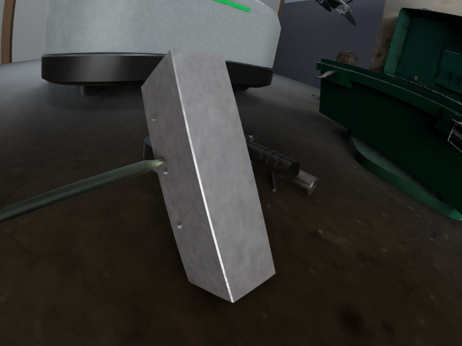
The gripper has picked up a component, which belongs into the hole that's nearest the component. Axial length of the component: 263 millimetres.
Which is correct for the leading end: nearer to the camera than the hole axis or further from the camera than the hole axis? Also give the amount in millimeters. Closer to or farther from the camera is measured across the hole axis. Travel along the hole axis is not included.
nearer, 5 mm
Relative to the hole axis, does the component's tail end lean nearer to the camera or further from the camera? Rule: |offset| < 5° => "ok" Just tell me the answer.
further
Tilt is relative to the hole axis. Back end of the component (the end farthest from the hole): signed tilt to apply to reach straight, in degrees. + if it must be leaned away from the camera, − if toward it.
-8°
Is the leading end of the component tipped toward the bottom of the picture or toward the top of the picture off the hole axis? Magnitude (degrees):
up, 5°
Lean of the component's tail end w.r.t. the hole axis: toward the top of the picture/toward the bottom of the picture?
down
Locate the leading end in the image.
(162, 161)
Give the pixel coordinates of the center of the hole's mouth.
(164, 168)
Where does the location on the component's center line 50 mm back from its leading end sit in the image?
(60, 194)
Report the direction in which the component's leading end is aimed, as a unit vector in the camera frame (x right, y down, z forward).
[0.81, -0.29, 0.51]
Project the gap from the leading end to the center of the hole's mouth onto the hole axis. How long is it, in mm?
3 mm
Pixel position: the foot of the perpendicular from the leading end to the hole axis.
(159, 169)
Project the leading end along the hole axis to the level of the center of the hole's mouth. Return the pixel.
(167, 160)
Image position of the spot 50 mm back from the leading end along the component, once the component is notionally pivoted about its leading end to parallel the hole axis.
(55, 184)
